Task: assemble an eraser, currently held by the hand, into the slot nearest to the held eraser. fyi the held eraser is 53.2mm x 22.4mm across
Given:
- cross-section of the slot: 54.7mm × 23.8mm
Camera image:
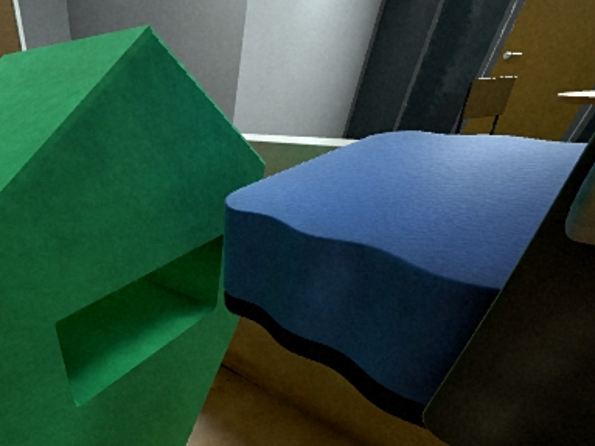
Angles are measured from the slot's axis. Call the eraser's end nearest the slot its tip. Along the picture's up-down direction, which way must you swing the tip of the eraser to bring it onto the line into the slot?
Downward
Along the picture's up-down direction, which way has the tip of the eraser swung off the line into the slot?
Upward
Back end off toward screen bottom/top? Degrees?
Toward screen bottom, 7°
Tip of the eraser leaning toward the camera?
No
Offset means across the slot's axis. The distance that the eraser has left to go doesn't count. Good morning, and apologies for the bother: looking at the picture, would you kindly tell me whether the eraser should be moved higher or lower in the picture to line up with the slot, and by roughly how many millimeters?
Lower, by 31 mm
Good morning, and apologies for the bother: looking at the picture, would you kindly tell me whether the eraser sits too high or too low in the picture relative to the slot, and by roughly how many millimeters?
Too high, by 31 mm
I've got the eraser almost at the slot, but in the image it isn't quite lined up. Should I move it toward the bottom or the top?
bottom
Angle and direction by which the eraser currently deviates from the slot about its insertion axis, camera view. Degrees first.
6° counterclockwise
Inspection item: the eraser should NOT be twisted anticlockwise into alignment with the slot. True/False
True
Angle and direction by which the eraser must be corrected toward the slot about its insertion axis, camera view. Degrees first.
6° clockwise
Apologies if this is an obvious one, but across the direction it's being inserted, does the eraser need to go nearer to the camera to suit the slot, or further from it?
nearer
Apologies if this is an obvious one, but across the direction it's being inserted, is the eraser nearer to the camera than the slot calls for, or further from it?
further
